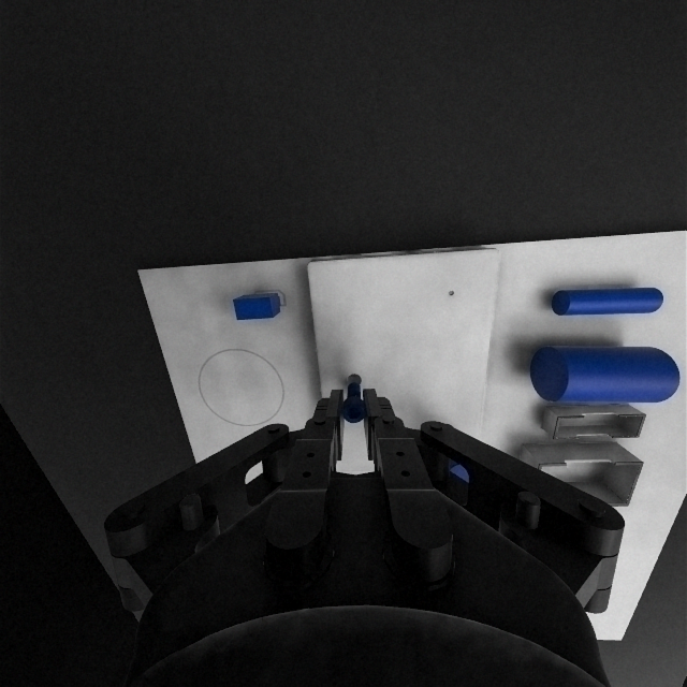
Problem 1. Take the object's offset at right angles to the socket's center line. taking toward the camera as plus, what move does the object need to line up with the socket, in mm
+4.3 mm

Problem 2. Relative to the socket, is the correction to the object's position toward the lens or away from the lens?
Toward the lens
